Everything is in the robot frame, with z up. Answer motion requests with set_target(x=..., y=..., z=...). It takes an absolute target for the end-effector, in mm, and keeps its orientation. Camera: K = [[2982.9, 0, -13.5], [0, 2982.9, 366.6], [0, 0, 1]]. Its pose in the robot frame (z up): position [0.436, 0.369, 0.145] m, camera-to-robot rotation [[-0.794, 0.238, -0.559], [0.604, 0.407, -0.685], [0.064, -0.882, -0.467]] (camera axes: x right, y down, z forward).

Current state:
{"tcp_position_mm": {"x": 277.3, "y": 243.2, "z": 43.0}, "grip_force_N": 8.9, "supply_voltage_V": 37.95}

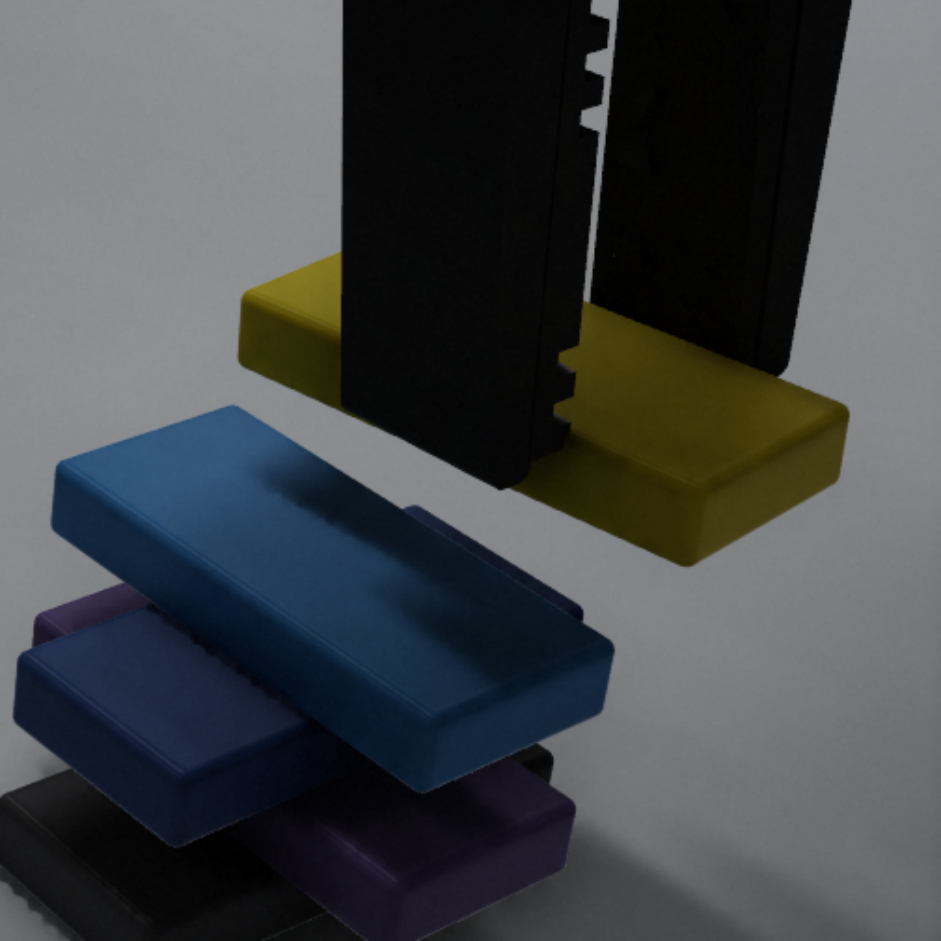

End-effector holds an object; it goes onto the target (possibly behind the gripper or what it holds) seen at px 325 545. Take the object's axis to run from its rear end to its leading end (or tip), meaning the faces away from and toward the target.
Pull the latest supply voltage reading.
37.95 V

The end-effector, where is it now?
{"x": 277.3, "y": 243.2, "z": 43.0}
